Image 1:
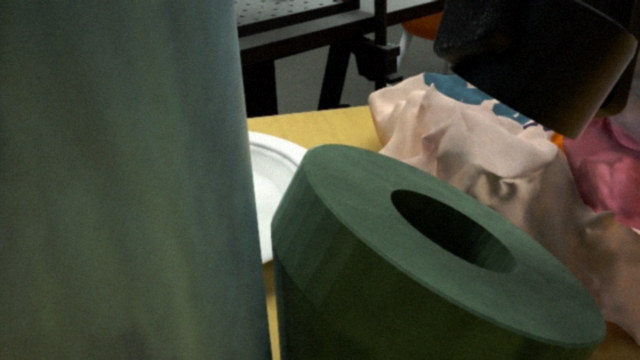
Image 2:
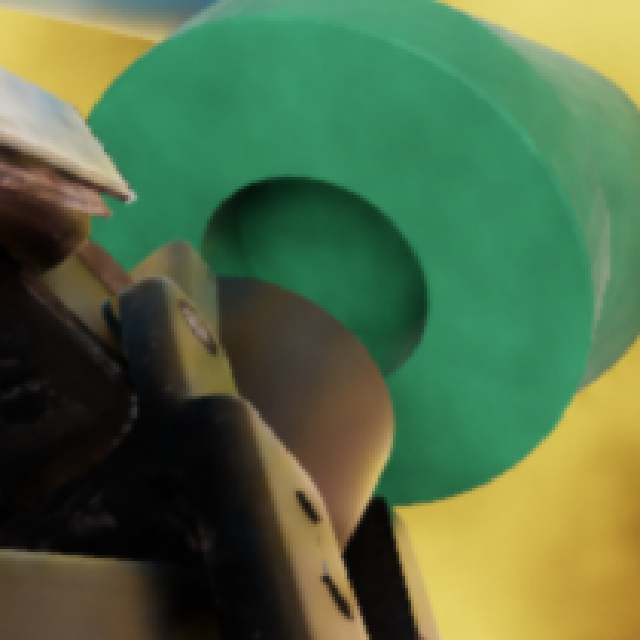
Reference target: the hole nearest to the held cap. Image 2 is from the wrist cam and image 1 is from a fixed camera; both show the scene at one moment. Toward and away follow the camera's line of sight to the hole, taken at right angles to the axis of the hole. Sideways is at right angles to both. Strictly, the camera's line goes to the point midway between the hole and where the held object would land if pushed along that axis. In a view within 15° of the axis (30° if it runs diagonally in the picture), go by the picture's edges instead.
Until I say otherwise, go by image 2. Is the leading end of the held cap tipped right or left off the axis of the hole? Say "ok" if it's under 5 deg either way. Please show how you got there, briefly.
Leading end at [257, 399]
10 mm back along its center line: [228, 445]
If it were straight, that would be at [227, 443]
The difference has a component of 1.2 px right
At about 7.98 px/mm, that's 1.2 / 7.98 = 0.2 mm
Its rear end leans asin(0.2 / 10) = 1° that way, so its leading end points left
=> ok

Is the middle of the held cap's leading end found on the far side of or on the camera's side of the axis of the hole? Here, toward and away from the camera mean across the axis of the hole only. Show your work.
Image 2: leading end at [257, 399], hole at [310, 287]
Image 1: leading end at [511, 103], hole at [453, 228]
Let g be the gap along the axis, d the offset away from image 2's camera, and s the offset to the right in image 2
s ≈ 2.6 mm
In image 2 it looks 16.0 mm out along the axis: 0.59 g + 0.81 d - 0.01 s = 16.0
In image 1 it looks 35.6 mm out along the axis: 0.96 g - 0.12 d + 0.25 s = 35.6
Solving: g = 35.6 mm, d = -6.2 mm
=> Camera's side
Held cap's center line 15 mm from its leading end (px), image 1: [545, 52]
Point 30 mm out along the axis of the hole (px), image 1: [514, 132]
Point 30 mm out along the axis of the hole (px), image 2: [238, 393]
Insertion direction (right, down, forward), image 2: [0.43, -0.58, 0.69]
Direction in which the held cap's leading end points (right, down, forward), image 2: [0.42, -0.60, 0.68]
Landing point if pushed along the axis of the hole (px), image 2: [342, 269]
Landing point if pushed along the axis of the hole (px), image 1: [442, 215]
